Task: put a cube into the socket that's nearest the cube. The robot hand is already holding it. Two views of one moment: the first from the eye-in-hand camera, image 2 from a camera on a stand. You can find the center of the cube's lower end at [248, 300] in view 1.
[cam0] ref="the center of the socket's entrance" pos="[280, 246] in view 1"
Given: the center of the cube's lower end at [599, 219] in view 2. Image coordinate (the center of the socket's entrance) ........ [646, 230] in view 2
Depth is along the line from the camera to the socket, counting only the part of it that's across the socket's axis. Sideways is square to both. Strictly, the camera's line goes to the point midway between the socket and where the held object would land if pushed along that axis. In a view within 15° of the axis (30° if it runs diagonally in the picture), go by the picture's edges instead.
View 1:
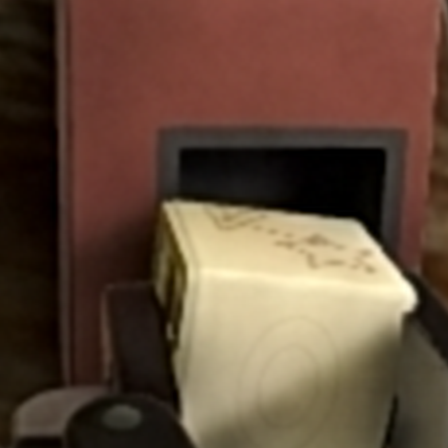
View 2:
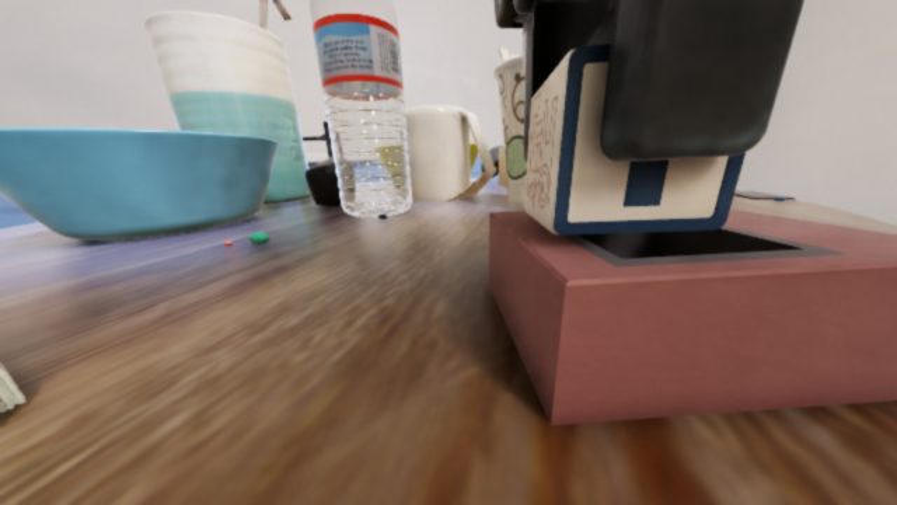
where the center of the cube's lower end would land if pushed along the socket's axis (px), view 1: [245, 295]
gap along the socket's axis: 0.19 cm
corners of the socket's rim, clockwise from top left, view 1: [179, 148], [387, 143], [371, 336], [174, 346]
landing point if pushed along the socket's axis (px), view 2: [598, 227]
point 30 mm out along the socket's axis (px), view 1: [332, 328]
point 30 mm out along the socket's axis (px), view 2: [676, 73]
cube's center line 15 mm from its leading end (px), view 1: [266, 343]
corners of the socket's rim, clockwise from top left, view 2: [546, 219], [659, 214], [809, 248], [622, 258]
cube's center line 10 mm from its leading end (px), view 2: [604, 175]

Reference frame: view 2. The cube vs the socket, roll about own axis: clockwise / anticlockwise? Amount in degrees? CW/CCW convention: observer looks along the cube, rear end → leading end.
clockwise, 6°

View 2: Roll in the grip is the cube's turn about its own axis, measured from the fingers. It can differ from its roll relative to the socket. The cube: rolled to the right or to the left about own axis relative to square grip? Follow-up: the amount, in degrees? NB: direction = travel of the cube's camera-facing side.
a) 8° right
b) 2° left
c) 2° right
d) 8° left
d

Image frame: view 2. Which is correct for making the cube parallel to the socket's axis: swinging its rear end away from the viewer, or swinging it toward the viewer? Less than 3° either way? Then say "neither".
neither

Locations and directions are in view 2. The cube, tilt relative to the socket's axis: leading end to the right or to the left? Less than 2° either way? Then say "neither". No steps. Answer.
neither
